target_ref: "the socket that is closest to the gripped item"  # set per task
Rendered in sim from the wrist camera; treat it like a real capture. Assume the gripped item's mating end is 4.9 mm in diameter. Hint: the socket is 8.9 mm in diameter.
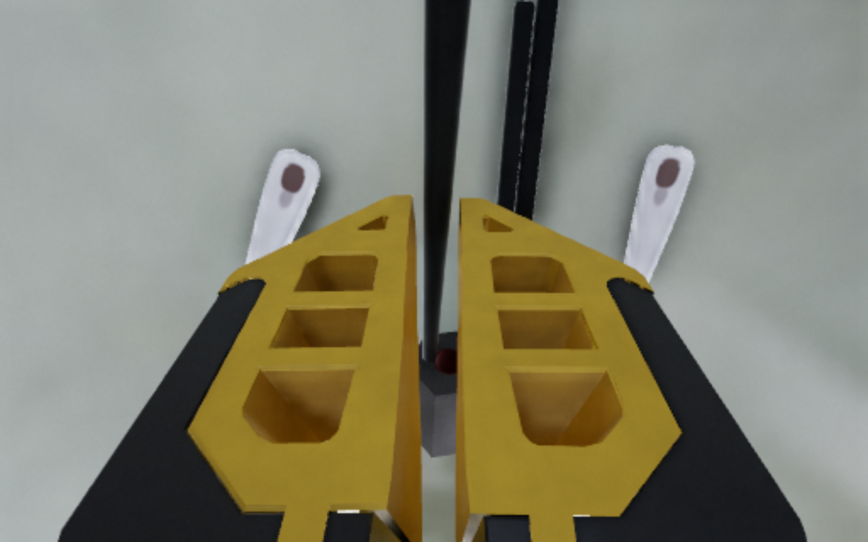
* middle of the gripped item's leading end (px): [429, 357]
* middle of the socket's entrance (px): [449, 361]
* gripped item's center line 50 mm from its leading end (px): [434, 256]
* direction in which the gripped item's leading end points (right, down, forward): [-0.03, 0.60, 0.80]
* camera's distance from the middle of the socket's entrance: 15.3 cm
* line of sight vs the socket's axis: 34.0 degrees
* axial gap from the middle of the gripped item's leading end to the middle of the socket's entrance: 1.4 mm
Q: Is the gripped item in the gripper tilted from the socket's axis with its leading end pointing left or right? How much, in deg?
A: left, 0.7 degrees
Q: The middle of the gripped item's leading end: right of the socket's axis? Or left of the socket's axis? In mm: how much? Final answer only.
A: left, 6.3 mm
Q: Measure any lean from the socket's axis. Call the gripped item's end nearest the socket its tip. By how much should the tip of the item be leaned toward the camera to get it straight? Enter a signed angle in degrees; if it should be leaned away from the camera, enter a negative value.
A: 7.3°
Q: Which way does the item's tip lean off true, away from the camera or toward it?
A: Away
